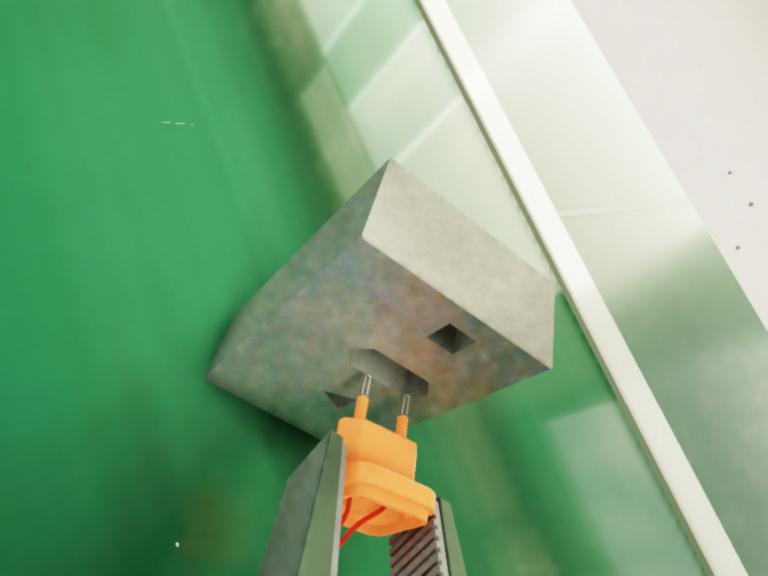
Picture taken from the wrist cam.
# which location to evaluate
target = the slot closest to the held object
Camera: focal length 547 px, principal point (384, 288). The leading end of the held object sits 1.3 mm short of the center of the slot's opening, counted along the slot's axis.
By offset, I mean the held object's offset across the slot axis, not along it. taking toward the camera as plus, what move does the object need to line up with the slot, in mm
+6.6 mm
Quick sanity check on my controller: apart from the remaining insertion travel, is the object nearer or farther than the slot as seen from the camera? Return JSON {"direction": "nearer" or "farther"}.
{"direction": "farther"}
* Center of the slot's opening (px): (389, 373)
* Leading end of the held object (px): (386, 385)
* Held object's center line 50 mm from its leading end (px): (365, 530)
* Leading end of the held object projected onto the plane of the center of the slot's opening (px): (387, 382)
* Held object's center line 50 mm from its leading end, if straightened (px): (350, 527)
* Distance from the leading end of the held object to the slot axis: 6.6 mm
